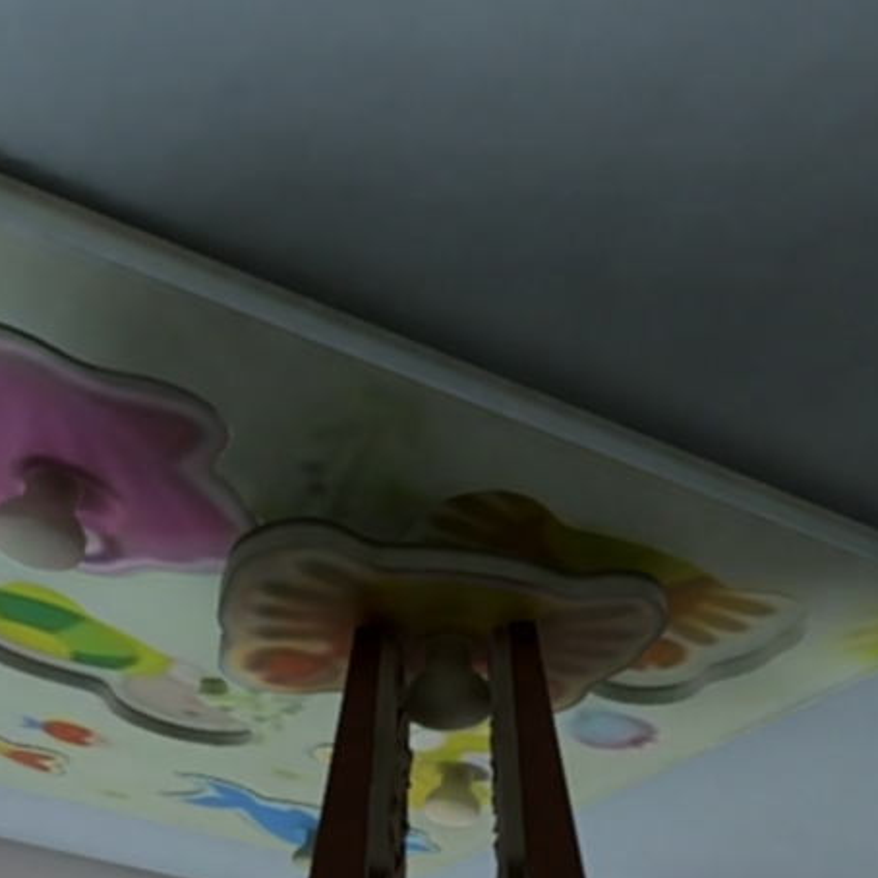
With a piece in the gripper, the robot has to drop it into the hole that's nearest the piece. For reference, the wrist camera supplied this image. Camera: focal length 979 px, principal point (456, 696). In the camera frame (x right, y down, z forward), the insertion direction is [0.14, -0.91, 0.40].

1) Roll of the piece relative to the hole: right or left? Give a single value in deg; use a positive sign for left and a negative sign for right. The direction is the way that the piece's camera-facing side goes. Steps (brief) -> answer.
Across its leading end, its midline runs from (217, 595) to (621, 650)
Matched to the hole, that would run from (221, 584) to (611, 658)
So it's rolled about 6° left
Answer: 6

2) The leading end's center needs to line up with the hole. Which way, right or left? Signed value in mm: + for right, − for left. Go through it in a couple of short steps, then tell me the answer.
Leading end at (432, 624), hole at (579, 618)
Gap along the axis ≈ 6.6 mm
Pushed straight in, it lands at (439, 584)
Its miss has a component of 142.5 px left
Scale that way ≈ 6.86 px/mm
Offset = 142.5 / 6.86 = 20.8 mm
Answer: 20.8

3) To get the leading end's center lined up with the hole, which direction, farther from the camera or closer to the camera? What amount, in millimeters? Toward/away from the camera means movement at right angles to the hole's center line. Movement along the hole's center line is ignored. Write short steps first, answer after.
Leading end at (432, 624), hole at (579, 618)
Gap along the axis ≈ 6.6 mm
Pushed straight in, it lands at (439, 584)
Its miss has a component of 14.9 px closer to the camera
Scale that way ≈ 3.36 px/mm
Offset = 14.9 / 3.36 = 4.4 mm
Answer: Farther, 4.4 mm

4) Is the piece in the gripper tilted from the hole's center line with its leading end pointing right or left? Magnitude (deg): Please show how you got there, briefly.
Leading end at (432, 624)
10 mm back along its center line: (433, 689)
If it were straight, that would be at (422, 688)
The difference has a component of 11.7 px right
At about 7.25 px/mm, that's 11.7 / 7.25 = 1.6 mm
Its tail end leans asin(1.6 / 10) = 9° that way, so its leading end points left
Answer: Left, 9 degrees
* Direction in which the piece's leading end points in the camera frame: [-0.02, -0.92, 0.39]
